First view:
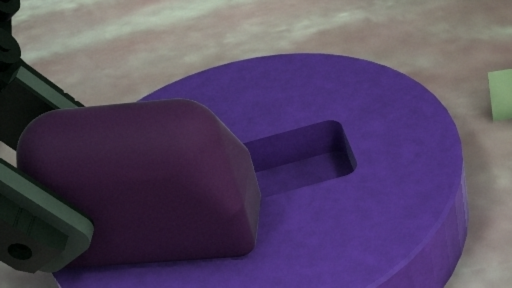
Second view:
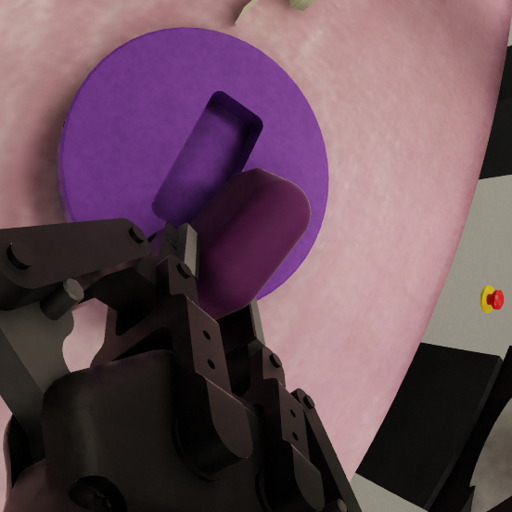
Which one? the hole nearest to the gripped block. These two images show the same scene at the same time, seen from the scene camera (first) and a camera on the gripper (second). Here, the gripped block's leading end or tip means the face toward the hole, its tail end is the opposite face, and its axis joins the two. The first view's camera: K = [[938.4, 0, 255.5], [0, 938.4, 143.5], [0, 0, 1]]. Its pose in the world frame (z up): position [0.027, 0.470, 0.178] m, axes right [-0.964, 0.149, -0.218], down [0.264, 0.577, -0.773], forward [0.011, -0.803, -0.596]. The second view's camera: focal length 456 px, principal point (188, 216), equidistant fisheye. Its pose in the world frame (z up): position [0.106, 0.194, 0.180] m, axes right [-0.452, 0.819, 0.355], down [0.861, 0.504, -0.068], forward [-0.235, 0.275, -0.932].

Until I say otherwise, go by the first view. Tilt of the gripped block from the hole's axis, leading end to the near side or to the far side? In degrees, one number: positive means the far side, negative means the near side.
+3
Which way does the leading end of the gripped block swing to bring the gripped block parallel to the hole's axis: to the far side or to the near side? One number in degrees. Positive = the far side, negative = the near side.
-3
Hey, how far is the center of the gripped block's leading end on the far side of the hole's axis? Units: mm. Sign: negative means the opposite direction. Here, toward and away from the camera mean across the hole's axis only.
-14
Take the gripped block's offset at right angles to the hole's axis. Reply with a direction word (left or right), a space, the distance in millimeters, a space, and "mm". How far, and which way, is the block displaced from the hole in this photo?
left 32 mm
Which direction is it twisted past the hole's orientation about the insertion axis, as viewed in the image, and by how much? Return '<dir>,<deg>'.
clockwise,14
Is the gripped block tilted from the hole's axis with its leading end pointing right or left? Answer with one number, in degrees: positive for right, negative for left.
-1
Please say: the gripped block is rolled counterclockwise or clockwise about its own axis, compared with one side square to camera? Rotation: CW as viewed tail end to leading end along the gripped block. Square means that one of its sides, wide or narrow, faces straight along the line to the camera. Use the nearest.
clockwise
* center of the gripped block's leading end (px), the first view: (150, 228)
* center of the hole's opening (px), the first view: (246, 171)
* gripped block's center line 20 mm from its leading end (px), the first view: (131, 178)
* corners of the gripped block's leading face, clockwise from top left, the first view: (58, 203), (263, 186), (254, 257), (35, 272)
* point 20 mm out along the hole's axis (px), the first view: (230, 119)
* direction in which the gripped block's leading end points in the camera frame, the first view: [0.19, 0.74, 0.64]
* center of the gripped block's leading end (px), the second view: (213, 243)
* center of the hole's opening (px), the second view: (211, 162)
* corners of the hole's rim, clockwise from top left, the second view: (216, 86), (266, 122), (204, 244), (147, 210)
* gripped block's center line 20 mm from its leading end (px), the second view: (237, 243)
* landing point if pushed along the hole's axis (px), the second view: (211, 243)
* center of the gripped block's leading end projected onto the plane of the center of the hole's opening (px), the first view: (153, 234)
